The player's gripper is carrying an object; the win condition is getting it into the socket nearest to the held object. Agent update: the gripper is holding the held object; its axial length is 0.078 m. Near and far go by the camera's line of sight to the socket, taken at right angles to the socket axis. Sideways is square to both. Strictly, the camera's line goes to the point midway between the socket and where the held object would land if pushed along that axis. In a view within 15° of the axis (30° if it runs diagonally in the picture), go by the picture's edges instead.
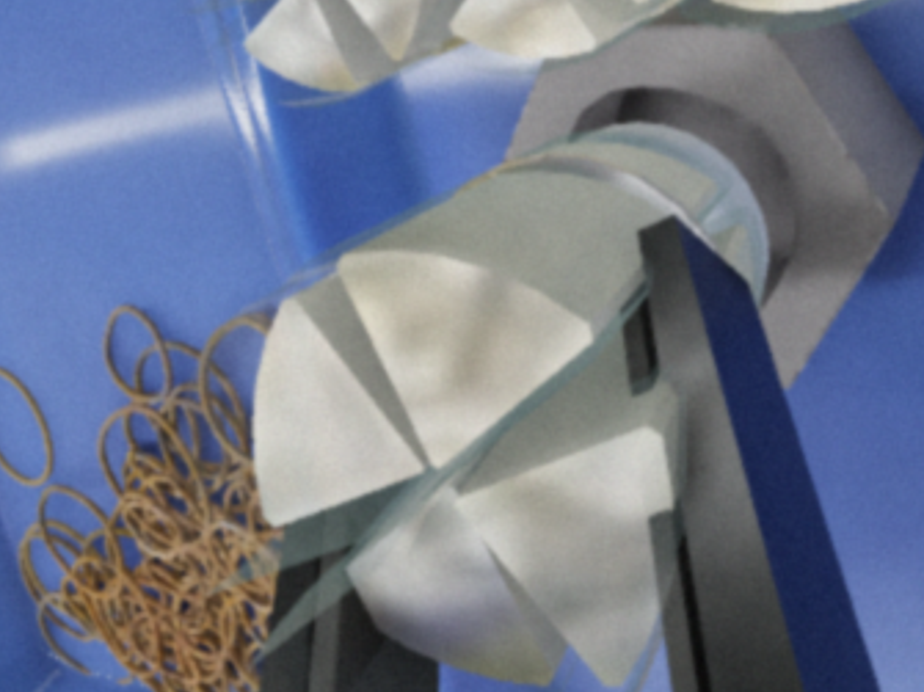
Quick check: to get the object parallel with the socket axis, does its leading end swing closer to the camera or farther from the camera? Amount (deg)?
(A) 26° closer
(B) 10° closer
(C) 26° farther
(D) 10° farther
B
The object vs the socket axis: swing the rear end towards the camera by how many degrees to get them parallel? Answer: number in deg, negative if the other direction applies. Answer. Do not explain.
-10
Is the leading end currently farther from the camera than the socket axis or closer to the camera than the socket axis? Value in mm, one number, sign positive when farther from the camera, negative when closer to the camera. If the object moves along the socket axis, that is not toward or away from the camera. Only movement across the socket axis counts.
-4
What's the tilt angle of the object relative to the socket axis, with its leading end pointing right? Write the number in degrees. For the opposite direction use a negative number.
-1
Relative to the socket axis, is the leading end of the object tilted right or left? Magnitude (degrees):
1° left
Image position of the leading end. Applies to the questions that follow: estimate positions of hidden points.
x=647, y=239
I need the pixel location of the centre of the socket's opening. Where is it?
x=670, y=207
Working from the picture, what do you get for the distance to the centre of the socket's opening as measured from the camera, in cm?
16.6 cm
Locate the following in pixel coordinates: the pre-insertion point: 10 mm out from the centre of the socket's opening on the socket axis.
x=648, y=230
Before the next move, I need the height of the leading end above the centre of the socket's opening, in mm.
18
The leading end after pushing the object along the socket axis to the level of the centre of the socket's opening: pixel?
x=688, y=196
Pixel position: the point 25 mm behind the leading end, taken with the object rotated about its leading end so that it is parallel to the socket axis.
x=574, y=316
